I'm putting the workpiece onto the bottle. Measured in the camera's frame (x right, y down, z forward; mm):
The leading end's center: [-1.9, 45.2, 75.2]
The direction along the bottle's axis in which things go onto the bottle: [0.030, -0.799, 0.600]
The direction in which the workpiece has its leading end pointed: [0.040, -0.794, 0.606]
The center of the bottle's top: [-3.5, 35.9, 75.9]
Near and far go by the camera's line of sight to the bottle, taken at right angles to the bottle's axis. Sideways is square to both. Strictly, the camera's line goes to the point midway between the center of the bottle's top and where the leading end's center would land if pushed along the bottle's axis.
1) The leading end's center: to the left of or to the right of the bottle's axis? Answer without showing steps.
right
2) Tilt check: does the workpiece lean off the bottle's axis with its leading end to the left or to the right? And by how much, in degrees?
1° right
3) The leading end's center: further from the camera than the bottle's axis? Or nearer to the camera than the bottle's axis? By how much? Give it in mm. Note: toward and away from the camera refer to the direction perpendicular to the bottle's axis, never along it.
4.9 mm further
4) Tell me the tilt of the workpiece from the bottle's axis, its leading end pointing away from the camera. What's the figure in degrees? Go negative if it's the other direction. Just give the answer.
0
